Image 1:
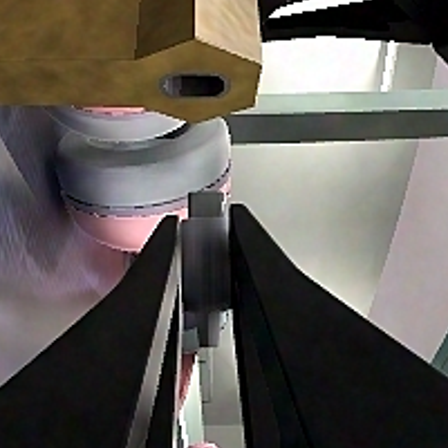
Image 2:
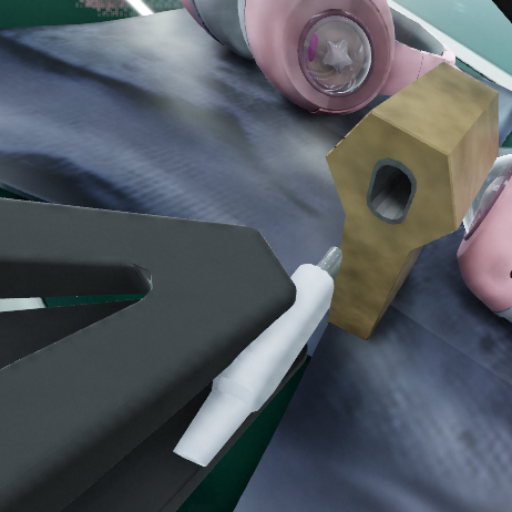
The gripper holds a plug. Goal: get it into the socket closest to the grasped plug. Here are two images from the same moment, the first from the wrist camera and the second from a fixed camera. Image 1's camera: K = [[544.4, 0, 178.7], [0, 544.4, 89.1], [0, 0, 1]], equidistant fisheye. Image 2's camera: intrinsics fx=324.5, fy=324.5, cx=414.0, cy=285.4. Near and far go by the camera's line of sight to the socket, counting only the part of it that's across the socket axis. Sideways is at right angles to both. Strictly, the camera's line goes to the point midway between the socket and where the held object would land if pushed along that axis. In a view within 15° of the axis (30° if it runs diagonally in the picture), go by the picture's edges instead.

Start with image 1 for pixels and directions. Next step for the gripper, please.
Swing the plug's back end 5° toward the viewer, pivoting on its leading end. Move the plug 2.6 mm to the left and 1.8 mm toward the viewer. Then push it straight in.
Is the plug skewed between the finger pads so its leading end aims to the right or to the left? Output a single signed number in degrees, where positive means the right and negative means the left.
1
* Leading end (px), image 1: (205, 193)
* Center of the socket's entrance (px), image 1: (194, 86)
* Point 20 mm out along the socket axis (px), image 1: (194, 157)
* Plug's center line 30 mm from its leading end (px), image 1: (208, 326)
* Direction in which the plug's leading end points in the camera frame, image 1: [0.00, -0.86, 0.51]
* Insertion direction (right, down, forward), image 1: [0.02, -0.82, 0.57]
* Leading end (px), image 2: (334, 262)
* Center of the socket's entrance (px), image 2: (390, 193)
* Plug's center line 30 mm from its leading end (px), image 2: (217, 420)
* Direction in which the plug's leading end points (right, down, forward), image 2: [0.31, -0.69, 0.66]
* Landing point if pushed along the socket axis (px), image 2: (399, 188)
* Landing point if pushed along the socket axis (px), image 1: (205, 90)
